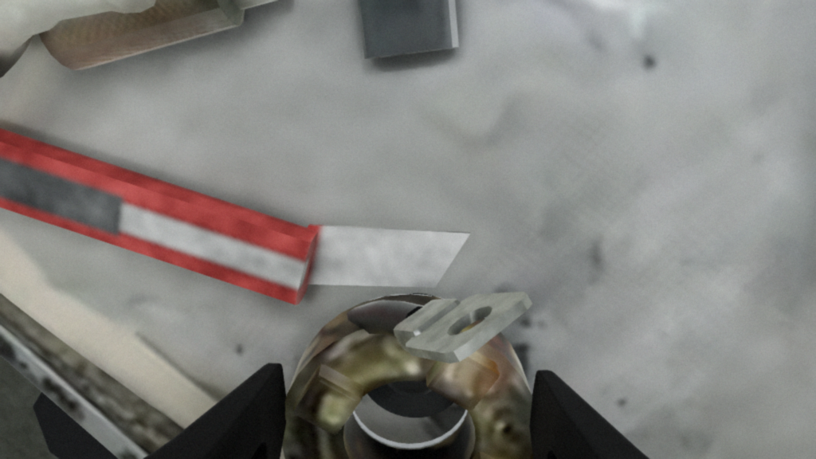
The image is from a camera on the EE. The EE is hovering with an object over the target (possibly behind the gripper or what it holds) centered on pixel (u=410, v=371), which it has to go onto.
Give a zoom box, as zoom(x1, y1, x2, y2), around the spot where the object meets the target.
zoom(290, 159, 590, 459)
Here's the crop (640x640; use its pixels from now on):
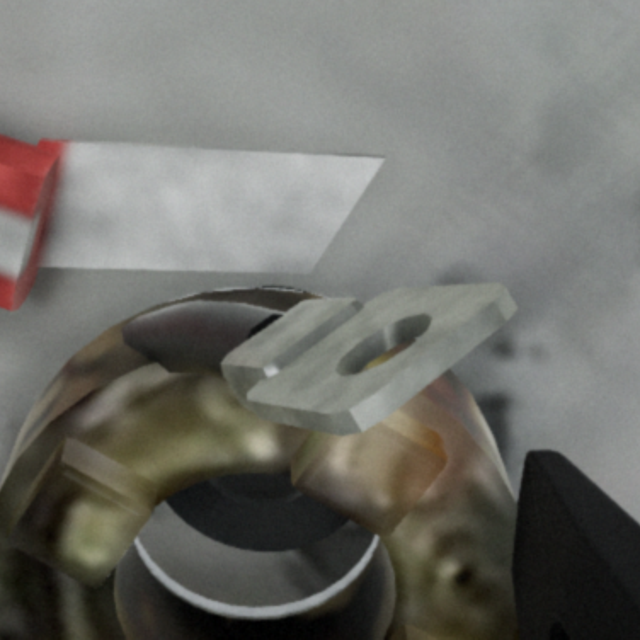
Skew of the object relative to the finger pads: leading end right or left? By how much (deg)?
1° left
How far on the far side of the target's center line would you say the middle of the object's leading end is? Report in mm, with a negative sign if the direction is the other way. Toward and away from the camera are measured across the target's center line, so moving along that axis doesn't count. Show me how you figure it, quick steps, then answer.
Leading end at (255, 502), target at (258, 452)
Gap along the axis ≈ 3.3 mm
Pushed straight on, it lands at (259, 485)
Its miss has a component of 31.1 px farther from the camera
Scale that way ≈ 7.67 px/mm
Offset = 31.1 / 7.67 = 4.1 mm
Answer: 4.1
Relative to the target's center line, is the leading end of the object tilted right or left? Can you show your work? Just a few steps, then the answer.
Leading end at (255, 502)
20 mm back along its center line: (254, 631)
If it were straight, that would be at (227, 627)
The difference has a component of 26.7 px right
At about 10.71 px/mm, that's 26.7 / 10.71 = 2.5 mm
Its back end leans asin(2.5 / 20) = 7° that way, so its leading end points left
Answer: left
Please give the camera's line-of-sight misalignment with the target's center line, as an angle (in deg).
33
